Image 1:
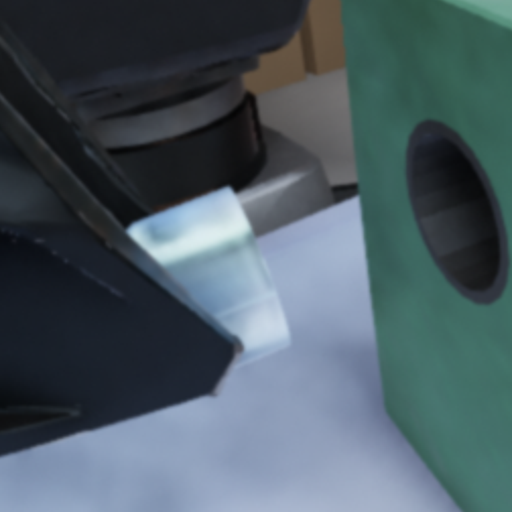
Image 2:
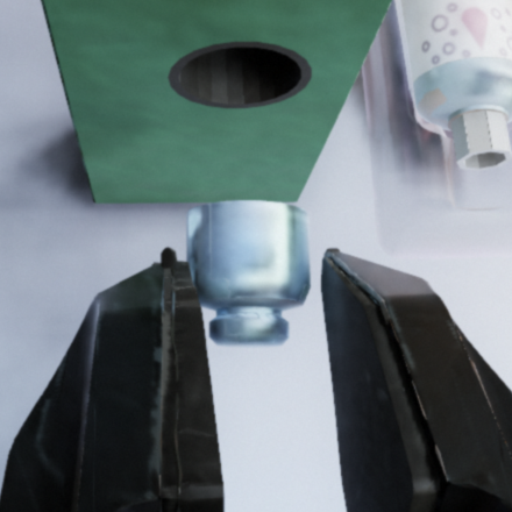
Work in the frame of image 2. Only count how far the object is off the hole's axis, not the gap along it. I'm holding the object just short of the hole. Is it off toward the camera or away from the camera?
It's off toward the camera.

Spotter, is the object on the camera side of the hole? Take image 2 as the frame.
Yes

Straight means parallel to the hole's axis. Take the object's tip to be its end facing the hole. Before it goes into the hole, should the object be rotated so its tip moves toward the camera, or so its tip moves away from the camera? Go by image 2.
It should be rotated so its tip moves away from the camera.
